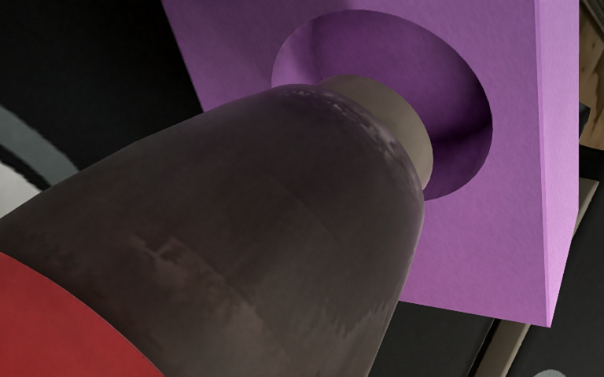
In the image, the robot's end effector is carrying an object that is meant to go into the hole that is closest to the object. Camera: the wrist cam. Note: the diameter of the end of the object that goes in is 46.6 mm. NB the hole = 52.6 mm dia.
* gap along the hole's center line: 11.9 mm
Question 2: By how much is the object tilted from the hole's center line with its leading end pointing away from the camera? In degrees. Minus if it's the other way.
1
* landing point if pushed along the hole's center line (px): (384, 108)
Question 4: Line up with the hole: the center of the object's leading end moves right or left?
left
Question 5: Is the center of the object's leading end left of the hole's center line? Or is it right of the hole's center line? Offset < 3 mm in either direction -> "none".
none
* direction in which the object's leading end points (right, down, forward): [0.54, -0.54, 0.65]
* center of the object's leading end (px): (365, 140)
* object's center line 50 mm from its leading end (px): (222, 286)
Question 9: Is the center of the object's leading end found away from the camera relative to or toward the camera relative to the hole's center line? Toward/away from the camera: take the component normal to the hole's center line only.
toward
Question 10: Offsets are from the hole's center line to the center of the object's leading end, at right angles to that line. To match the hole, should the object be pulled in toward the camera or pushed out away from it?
Pushed out
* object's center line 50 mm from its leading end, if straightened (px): (261, 319)
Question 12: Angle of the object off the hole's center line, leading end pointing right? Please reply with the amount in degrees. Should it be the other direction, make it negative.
10
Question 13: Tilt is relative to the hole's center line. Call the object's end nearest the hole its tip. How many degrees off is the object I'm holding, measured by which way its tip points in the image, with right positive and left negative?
10°
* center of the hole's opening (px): (376, 114)
